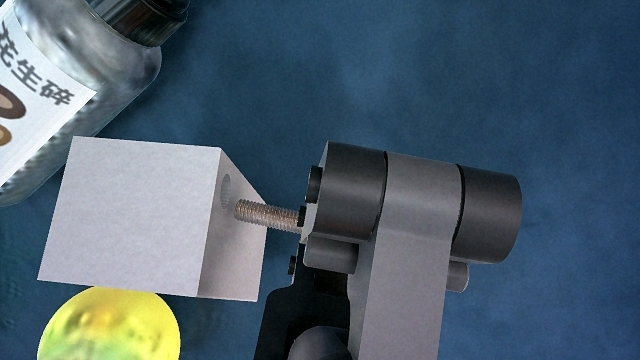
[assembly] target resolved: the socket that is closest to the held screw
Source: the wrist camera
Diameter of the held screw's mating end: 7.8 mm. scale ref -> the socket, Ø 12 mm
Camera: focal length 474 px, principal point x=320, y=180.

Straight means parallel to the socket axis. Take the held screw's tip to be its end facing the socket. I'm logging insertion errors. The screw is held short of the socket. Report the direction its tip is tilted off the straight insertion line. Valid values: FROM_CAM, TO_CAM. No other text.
TO_CAM
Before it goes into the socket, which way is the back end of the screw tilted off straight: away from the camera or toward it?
The back end is tilted 4° away from the camera.
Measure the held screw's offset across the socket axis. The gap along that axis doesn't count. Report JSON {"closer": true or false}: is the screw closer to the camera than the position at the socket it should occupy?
{"closer": false}
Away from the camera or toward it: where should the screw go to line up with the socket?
Toward it
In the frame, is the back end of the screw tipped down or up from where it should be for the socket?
down
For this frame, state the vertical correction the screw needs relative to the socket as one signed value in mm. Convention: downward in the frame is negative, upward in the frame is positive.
+6 mm
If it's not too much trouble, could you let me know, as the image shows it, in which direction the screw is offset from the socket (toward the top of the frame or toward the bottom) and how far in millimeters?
Toward the bottom of the frame, 6 mm
